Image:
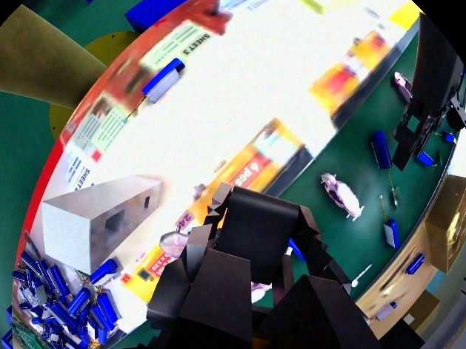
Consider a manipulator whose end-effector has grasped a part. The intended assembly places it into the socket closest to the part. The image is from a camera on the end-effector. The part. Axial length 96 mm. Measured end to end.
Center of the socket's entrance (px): [114, 227]
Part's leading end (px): [160, 240]
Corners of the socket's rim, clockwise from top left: [104, 220], [125, 207], [122, 232], [103, 249]
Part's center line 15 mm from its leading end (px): [182, 245]
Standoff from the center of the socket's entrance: 36.2 mm
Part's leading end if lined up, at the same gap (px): [161, 241]
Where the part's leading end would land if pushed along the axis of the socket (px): [111, 226]
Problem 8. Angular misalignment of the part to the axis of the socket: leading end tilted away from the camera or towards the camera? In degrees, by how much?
Towards, 7 degrees
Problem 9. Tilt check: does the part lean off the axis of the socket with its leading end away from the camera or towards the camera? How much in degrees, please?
Towards, 7 degrees
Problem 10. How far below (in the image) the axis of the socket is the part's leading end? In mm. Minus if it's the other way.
-0.1
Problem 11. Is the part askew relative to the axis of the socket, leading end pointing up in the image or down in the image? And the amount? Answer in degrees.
Down, 4 degrees
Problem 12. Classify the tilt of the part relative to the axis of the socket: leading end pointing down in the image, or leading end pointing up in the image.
Down
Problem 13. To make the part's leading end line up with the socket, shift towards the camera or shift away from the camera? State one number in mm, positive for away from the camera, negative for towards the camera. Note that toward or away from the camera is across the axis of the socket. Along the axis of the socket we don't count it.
6.3
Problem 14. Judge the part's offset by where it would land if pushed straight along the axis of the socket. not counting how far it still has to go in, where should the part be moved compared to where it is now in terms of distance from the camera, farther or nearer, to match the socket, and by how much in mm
farther, 6.3 mm
